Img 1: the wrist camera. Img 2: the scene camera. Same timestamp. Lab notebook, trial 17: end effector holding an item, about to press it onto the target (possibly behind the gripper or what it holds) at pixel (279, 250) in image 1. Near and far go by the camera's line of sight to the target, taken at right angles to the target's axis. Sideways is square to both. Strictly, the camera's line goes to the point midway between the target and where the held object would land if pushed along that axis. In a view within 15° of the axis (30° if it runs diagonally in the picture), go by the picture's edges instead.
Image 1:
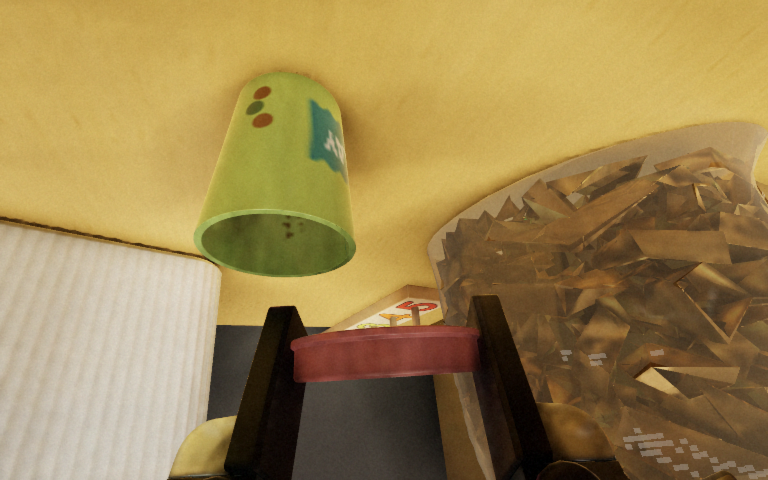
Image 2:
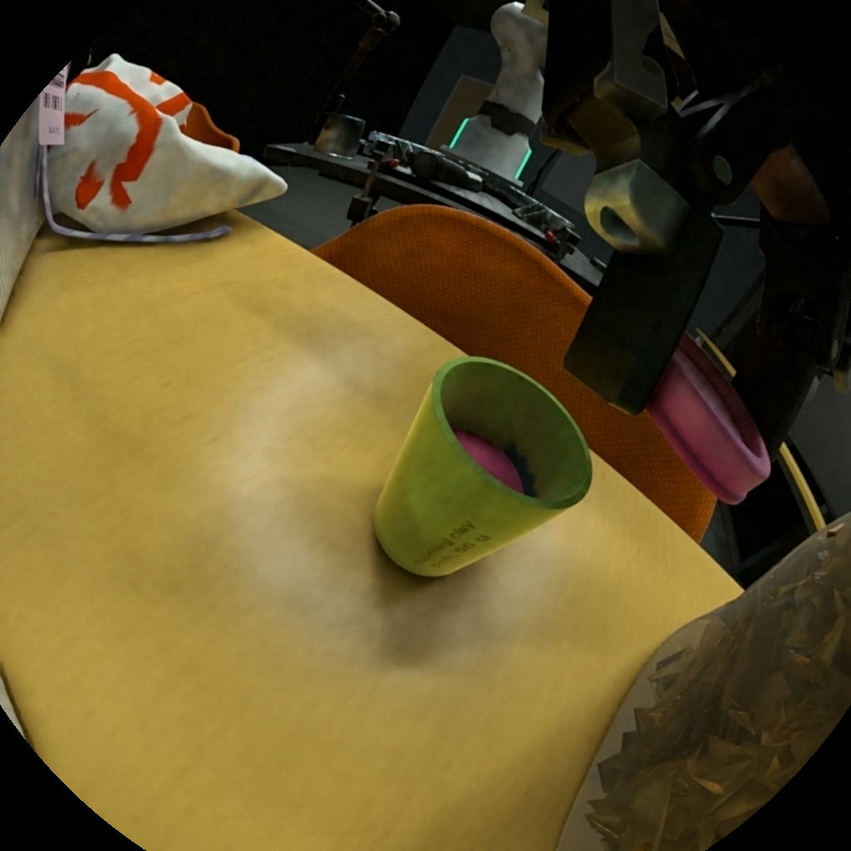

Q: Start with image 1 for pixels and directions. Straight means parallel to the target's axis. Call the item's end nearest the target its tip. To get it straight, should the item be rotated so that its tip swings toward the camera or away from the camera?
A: Away from the camera
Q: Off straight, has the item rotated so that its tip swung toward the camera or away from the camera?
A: Toward the camera
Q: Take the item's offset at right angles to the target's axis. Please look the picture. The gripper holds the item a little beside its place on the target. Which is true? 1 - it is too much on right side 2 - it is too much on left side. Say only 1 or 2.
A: 1
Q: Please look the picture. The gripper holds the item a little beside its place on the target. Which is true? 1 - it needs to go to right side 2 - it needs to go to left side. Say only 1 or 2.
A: 2
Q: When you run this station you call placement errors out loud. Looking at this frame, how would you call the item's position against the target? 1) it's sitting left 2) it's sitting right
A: 2
